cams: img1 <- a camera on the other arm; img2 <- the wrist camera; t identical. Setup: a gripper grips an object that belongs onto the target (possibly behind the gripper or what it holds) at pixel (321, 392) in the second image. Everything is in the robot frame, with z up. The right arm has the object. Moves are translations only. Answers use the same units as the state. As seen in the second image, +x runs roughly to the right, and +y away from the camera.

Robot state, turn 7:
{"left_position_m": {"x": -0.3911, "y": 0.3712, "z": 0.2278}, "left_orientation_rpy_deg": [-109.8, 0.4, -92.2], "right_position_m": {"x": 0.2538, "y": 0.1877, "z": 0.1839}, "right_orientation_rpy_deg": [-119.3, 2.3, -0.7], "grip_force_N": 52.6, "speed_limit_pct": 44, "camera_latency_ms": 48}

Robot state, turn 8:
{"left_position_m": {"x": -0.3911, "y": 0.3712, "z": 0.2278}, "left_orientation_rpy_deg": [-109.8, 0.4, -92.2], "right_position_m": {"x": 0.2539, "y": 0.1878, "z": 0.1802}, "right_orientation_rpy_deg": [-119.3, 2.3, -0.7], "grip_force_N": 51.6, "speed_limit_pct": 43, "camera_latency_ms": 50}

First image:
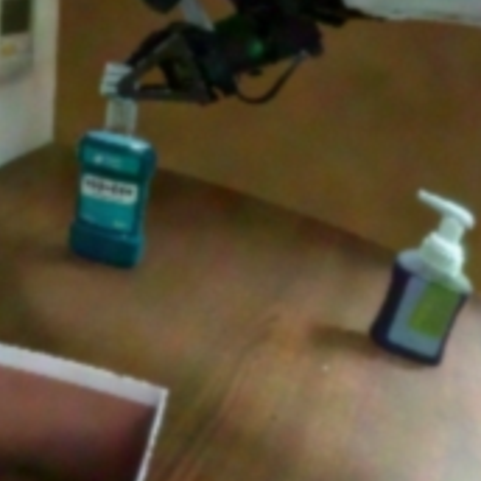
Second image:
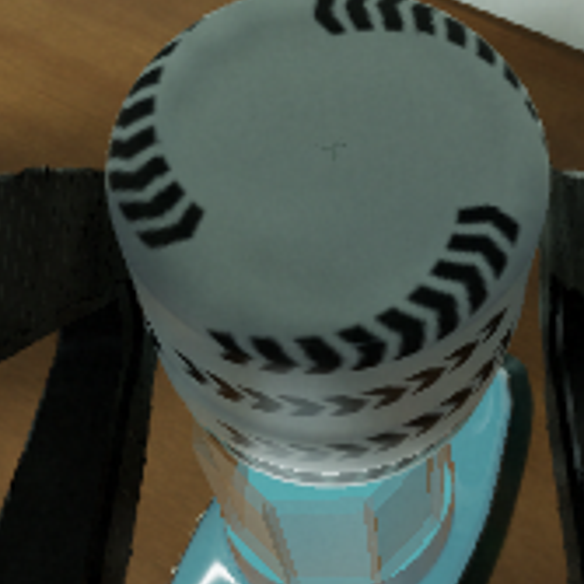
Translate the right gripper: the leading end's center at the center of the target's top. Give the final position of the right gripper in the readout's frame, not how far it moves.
{"x": 0.2521, "y": 0.1823, "z": 0.1766}

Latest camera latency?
50 ms
